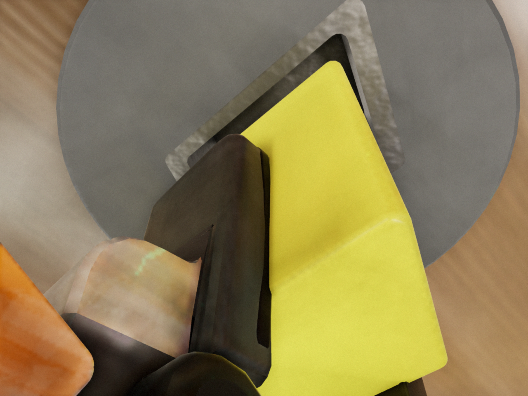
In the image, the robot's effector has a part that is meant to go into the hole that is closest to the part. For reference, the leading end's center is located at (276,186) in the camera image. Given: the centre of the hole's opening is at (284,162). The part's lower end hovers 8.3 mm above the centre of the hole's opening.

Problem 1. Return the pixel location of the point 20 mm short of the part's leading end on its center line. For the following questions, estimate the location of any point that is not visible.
(283,259)
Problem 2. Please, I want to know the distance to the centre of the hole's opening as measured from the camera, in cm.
9.6 cm
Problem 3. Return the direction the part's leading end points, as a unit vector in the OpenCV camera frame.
[-0.03, -0.61, 0.79]
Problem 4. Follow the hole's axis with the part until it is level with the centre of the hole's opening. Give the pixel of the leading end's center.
(276,164)
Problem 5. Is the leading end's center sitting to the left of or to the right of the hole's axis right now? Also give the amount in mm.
1.9 mm left
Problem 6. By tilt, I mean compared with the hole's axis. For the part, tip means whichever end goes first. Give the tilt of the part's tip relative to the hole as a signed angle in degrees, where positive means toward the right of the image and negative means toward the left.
-3°
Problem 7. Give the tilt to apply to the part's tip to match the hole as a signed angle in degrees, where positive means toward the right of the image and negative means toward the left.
+3°
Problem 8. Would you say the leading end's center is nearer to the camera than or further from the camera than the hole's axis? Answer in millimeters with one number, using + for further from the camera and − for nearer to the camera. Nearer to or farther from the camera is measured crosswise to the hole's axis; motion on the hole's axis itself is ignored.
0.4
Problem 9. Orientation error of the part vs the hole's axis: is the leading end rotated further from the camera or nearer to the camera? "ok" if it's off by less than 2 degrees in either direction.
nearer
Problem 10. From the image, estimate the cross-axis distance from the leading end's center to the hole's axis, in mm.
1.9
